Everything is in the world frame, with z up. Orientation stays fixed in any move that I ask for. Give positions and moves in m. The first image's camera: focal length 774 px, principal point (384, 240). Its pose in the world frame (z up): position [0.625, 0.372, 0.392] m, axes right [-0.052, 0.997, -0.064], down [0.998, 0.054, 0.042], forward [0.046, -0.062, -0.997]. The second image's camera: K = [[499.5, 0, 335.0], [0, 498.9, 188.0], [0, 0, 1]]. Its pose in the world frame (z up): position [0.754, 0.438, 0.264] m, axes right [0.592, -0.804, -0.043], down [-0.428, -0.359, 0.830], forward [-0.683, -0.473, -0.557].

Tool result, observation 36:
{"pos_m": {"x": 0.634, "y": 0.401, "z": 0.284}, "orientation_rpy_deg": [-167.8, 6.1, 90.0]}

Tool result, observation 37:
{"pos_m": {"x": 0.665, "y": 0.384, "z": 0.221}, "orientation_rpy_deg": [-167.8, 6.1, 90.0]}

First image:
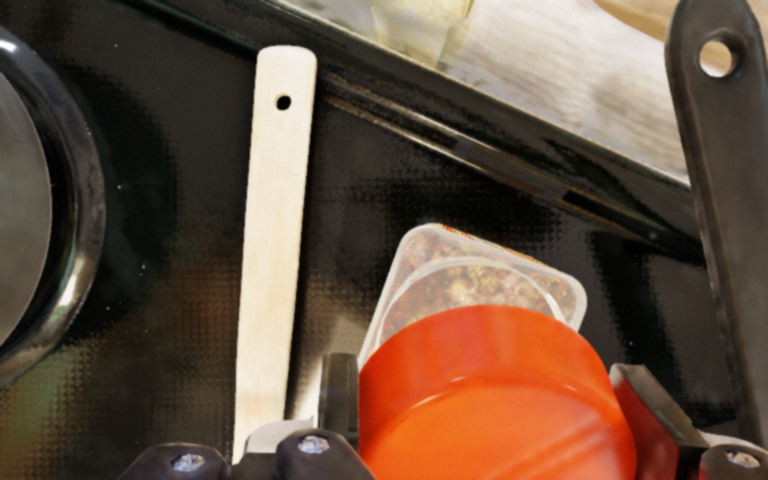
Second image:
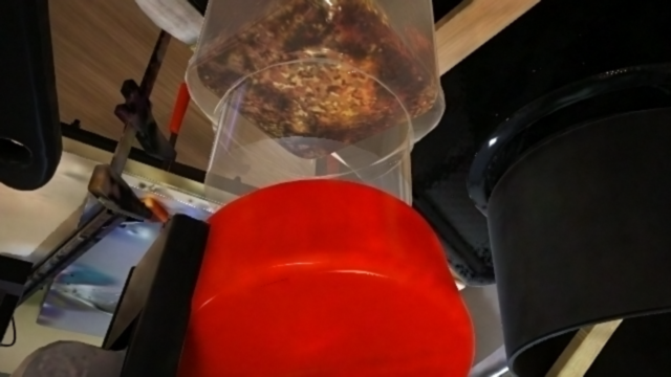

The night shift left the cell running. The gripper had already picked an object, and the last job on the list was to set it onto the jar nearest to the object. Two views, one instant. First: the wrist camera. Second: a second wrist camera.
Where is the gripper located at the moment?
{"x": 0.665, "y": 0.384, "z": 0.221}
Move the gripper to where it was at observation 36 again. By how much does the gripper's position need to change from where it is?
{"x": -0.031, "y": 0.017, "z": 0.063}
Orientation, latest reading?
[-167.8, 6.1, 90.0]
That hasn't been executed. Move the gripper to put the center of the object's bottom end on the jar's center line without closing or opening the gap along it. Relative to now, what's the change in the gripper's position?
{"x": -0.005, "y": 0.000, "z": 0.000}
